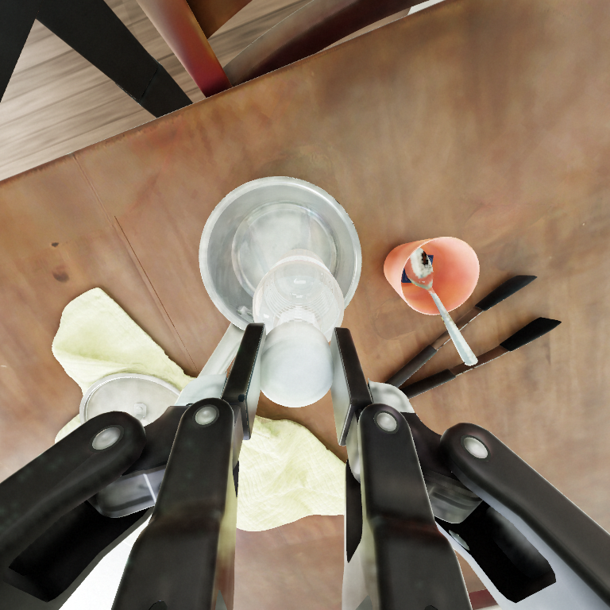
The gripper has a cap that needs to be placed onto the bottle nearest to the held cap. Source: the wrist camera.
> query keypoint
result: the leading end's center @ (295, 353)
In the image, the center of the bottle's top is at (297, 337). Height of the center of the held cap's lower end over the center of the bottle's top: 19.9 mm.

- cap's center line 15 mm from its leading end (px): (295, 372)
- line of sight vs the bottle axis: 25°
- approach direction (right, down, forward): [-0.01, -0.29, 0.96]
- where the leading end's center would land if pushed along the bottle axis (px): (296, 334)
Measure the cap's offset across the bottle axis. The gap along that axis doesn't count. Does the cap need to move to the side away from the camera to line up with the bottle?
Yes
